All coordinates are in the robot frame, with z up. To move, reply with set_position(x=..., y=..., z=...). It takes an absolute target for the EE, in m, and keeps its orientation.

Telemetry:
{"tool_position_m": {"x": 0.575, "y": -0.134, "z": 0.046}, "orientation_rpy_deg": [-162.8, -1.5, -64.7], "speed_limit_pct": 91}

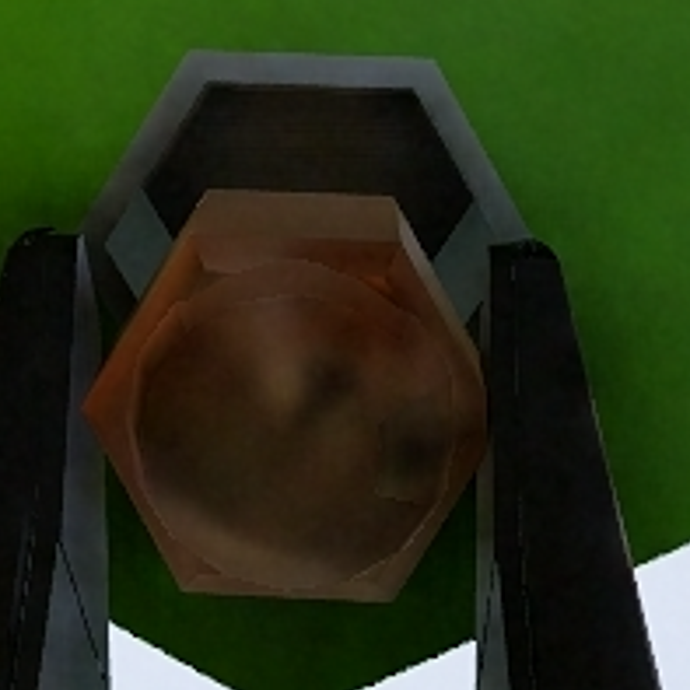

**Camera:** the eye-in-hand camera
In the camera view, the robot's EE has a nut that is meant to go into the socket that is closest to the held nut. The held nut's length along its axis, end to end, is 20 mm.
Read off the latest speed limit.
91%
